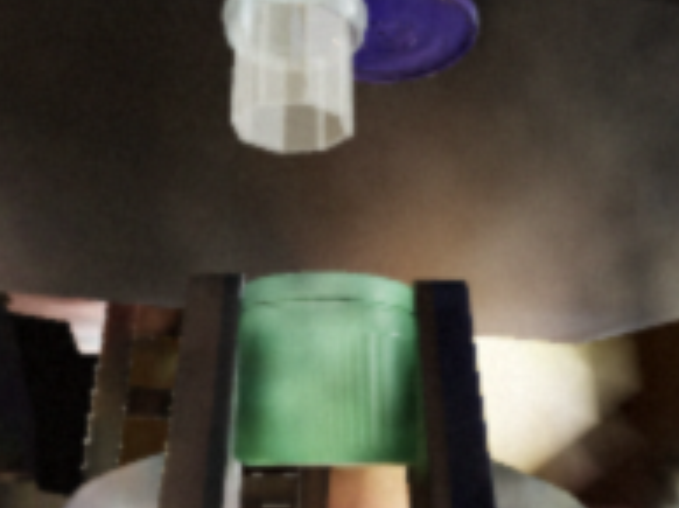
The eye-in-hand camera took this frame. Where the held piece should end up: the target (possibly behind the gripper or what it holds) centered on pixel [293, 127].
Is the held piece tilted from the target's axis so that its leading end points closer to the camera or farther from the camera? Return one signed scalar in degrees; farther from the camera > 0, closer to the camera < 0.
-0.8

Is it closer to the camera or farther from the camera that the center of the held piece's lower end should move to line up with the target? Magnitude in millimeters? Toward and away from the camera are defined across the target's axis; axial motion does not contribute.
farther, 6.8 mm

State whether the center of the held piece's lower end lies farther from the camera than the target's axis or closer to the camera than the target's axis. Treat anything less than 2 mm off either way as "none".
closer

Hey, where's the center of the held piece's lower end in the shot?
(326,293)

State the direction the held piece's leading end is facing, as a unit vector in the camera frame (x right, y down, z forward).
[0.01, -0.92, 0.39]

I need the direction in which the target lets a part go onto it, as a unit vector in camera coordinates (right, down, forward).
[0.00, -0.92, 0.40]

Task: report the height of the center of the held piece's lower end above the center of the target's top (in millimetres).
29.5 mm

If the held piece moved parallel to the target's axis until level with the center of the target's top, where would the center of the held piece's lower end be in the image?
(326,109)
